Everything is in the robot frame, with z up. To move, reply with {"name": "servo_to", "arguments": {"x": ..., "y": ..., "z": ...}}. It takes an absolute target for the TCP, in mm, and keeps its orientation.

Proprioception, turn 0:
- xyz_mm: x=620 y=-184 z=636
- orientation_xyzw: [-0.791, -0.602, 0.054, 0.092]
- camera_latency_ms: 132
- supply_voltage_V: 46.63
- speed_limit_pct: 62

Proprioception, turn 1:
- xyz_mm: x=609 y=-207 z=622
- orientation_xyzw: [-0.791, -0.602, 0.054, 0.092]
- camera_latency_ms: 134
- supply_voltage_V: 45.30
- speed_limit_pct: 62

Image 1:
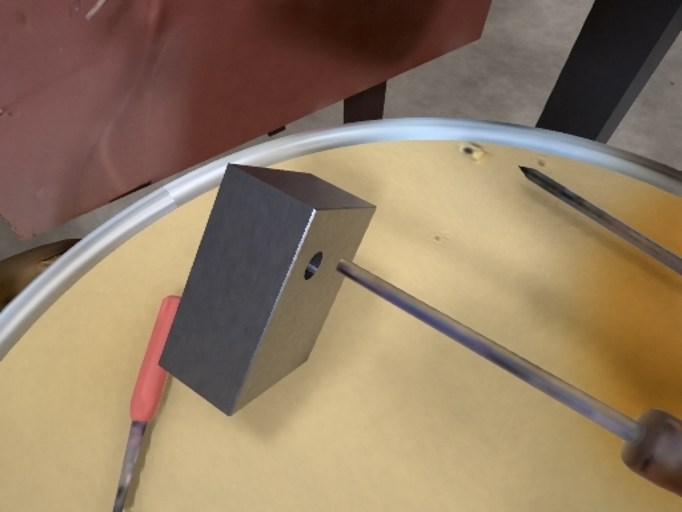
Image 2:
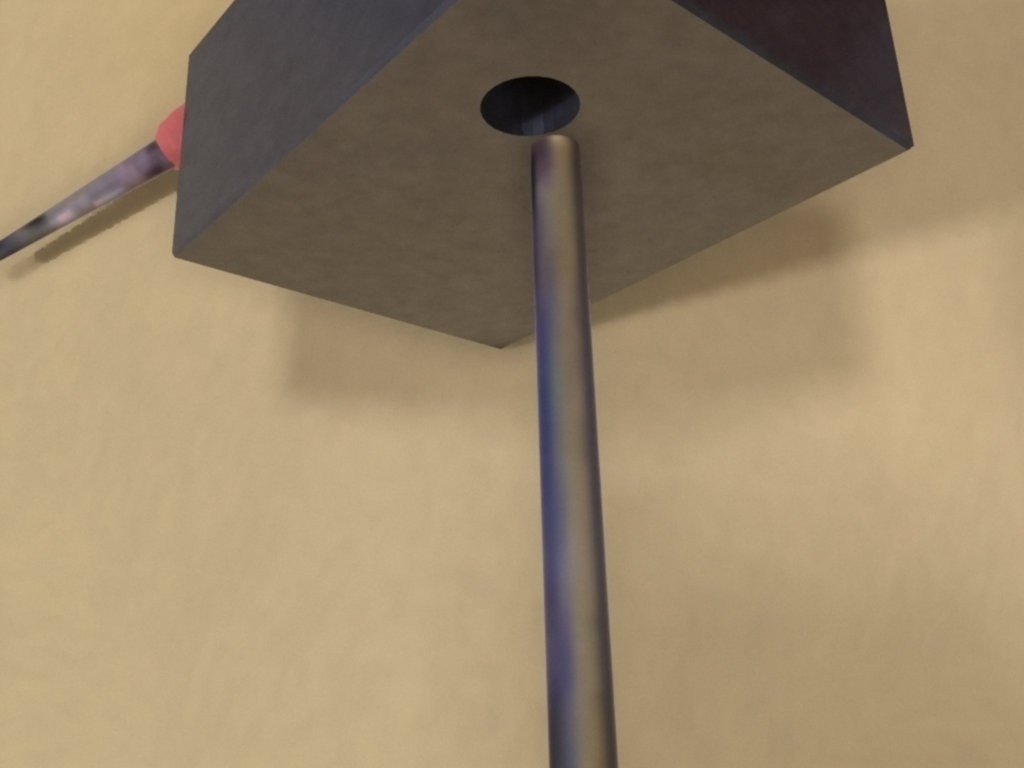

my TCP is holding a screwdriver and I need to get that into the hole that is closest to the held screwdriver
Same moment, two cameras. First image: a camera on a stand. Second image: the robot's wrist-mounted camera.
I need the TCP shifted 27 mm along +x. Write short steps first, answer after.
Now at x=609 y=-207 z=622
Move by x=27 y=0 z=0
x: 609 + 27 = 636
y: -207 + 0 = -207
z: 622 + 0 = 622
=> {"name": "servo_to", "arguments": {"x": 636, "y": -207, "z": 622}}

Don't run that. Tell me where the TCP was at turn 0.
x=620 y=-184 z=636
